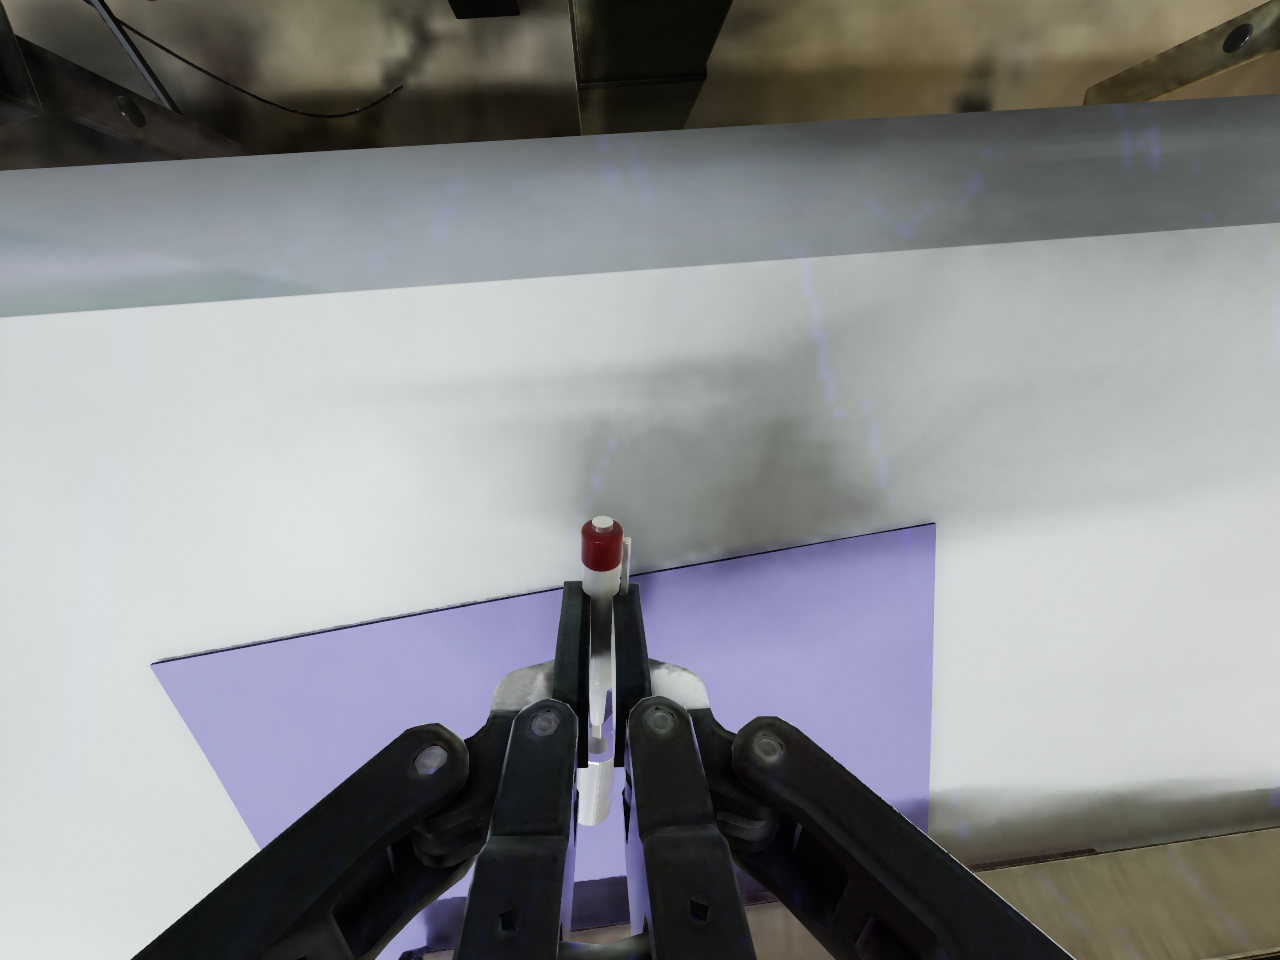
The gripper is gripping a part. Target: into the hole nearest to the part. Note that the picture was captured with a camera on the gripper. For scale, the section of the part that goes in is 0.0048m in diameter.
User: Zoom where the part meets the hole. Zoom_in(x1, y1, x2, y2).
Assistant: zoom_in(500, 640, 670, 810)
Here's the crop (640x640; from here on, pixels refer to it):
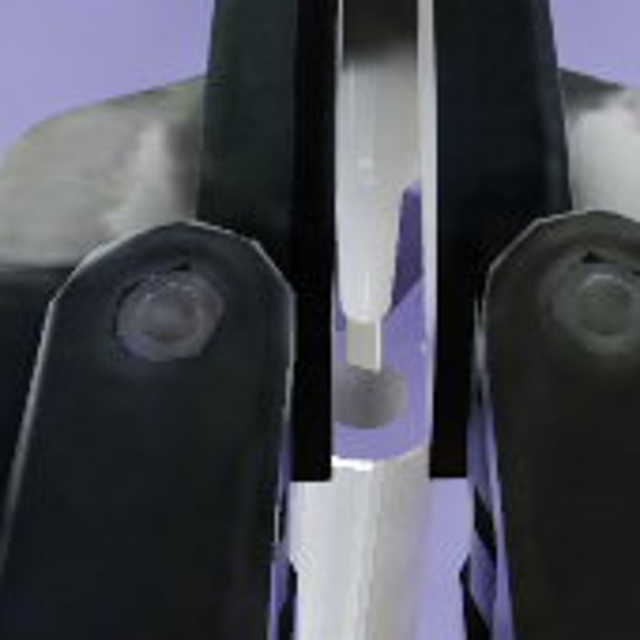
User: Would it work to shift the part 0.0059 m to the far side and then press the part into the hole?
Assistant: No. Swing the part's tail end 3° right and 11° to the far side, pivoting on its leading end. Then make that move, and guide it straight in.
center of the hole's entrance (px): [363, 393]
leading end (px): [364, 362]
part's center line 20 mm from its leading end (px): [368, 198]
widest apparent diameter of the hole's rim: 88 px
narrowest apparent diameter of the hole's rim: 71 px
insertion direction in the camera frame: [-0.11, 0.95, 0.31]
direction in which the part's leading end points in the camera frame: [-0.06, 0.88, 0.48]
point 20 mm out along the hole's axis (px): [384, 205]
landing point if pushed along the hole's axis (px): [354, 449]
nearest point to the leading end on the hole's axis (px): [373, 307]
